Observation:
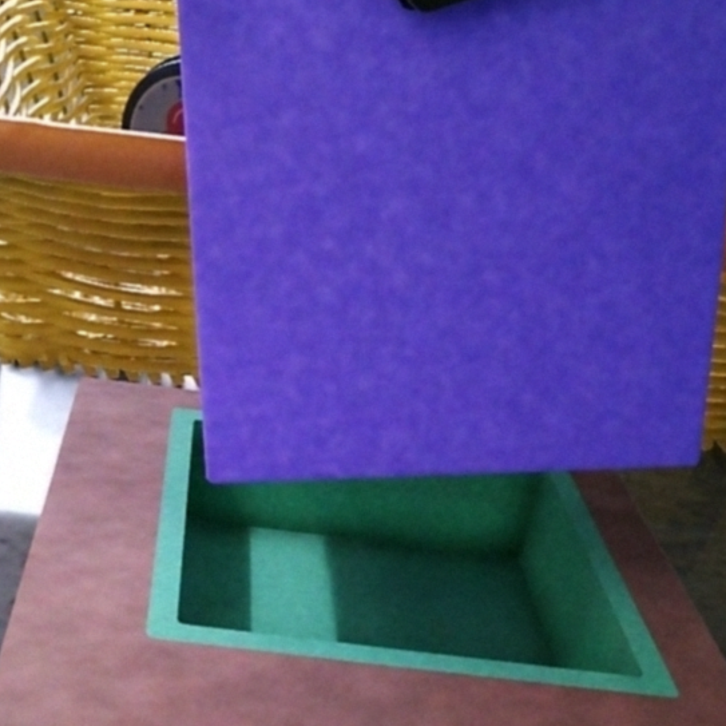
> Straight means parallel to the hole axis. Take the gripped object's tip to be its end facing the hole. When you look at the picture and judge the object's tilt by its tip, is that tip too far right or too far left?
The tip is too far right.

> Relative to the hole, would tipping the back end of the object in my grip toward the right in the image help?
Yes

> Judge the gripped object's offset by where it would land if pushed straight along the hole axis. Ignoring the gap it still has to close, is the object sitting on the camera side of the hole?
No
